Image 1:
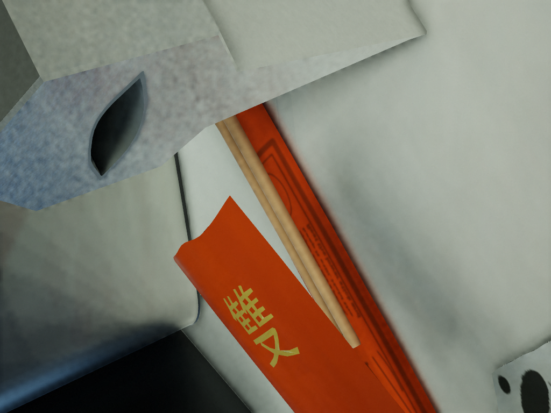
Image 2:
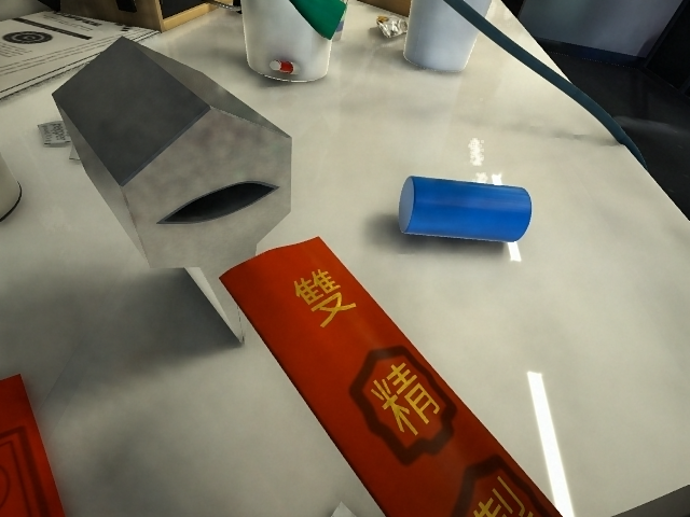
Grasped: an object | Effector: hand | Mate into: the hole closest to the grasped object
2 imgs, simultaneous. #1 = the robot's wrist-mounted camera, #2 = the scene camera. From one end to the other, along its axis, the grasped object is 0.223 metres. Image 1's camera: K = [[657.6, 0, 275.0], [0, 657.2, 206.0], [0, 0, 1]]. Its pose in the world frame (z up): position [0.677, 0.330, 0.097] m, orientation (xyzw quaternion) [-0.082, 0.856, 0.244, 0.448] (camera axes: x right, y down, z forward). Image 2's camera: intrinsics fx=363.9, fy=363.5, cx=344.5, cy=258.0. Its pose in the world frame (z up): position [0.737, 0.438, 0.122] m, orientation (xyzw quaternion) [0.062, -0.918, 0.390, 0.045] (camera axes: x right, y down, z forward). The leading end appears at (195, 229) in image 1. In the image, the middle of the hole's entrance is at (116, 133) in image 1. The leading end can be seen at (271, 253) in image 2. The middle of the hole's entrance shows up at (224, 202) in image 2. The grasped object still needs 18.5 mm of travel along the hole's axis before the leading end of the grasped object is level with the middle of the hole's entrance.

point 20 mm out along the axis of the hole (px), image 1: (176, 251)
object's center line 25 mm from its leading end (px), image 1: (306, 367)
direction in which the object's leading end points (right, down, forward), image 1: [-0.63, -0.77, 0.09]
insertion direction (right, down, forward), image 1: [-0.48, -0.86, 0.18]
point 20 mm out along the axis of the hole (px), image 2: (269, 248)
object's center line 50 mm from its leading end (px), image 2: (420, 441)
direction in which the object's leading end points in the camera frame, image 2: [-0.62, -0.71, 0.32]
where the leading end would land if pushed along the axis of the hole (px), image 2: (231, 211)
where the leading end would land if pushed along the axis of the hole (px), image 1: (139, 122)
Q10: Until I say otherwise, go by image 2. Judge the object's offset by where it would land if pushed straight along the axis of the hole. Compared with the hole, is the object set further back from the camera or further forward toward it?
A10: Further back
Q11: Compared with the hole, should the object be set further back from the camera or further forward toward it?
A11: Further forward
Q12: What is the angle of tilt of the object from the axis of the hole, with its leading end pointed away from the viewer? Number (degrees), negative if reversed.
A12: -10
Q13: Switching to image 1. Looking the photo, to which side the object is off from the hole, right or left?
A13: Right
